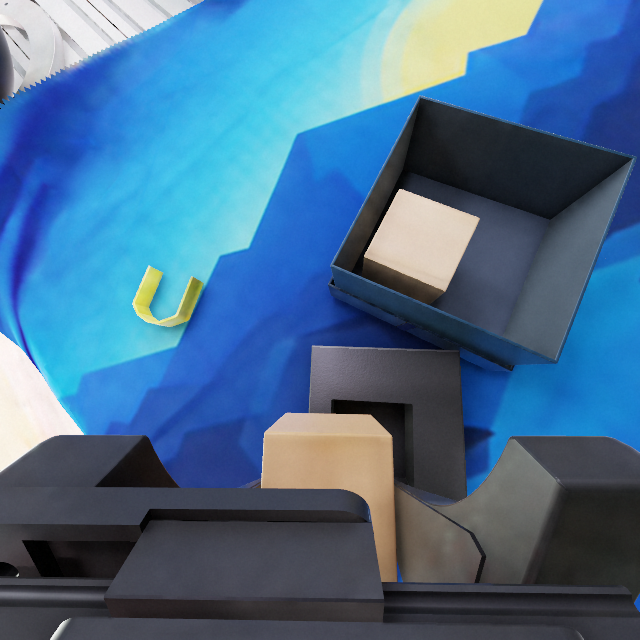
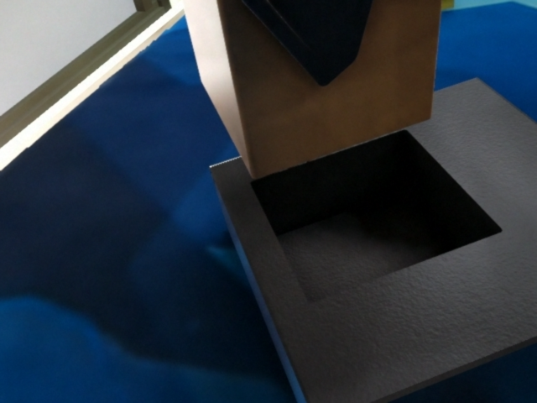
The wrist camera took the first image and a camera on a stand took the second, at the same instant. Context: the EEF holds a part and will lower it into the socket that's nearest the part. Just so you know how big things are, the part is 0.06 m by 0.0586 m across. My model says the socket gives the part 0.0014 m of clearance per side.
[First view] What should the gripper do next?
Tilt the part's tail end 5 degrees left, pivoting on its leading end. Shift the part 29.9 mm right and 4.8 mm closer to the camera. Then slide it straight in.
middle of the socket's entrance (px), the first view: (370, 445)
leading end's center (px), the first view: (327, 461)
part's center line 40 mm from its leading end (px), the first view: (327, 487)
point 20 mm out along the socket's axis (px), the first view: (373, 453)
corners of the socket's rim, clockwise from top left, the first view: (331, 399), (412, 403), (414, 495), (328, 487)
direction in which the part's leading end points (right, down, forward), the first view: [0.03, 0.20, 0.98]
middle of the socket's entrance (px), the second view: (364, 204)
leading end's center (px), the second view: (308, 99)
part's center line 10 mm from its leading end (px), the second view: (305, 74)
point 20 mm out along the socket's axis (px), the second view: (360, 156)
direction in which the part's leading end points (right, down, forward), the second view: [0.12, 0.69, 0.71]
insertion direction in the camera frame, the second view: [0.17, 0.74, 0.65]
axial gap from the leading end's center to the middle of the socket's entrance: 26.4 mm
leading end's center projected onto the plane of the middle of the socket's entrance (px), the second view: (317, 160)
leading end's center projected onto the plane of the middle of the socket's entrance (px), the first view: (330, 449)
